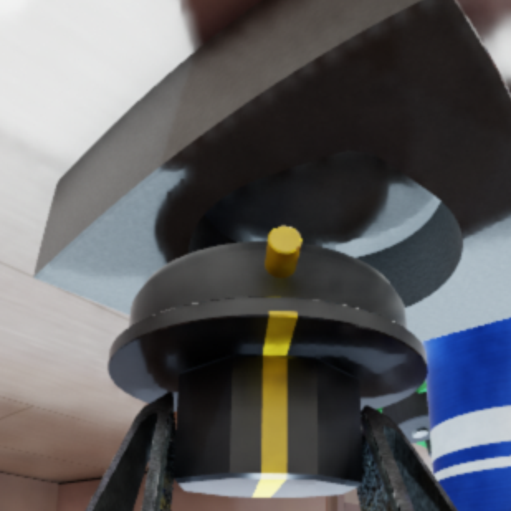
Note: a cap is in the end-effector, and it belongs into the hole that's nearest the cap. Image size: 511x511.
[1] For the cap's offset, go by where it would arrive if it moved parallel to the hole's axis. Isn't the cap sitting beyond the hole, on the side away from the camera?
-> No
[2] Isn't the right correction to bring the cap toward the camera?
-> No
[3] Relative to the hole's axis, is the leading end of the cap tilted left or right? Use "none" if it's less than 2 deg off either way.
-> none
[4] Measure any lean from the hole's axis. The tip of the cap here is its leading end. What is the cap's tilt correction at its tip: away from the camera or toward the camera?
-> The tip needs 2.5° away from the camera.
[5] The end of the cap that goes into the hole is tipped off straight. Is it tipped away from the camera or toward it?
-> toward
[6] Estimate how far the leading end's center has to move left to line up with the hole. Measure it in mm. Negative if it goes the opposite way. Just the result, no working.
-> -16.8
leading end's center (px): (267, 311)
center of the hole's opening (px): (326, 261)
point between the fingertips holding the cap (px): (266, 417)
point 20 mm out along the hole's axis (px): (330, 321)
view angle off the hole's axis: 56.1 deg
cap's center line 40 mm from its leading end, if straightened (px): (267, 463)
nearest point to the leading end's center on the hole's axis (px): (331, 327)
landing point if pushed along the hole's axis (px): (267, 243)
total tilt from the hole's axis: 2.5 deg
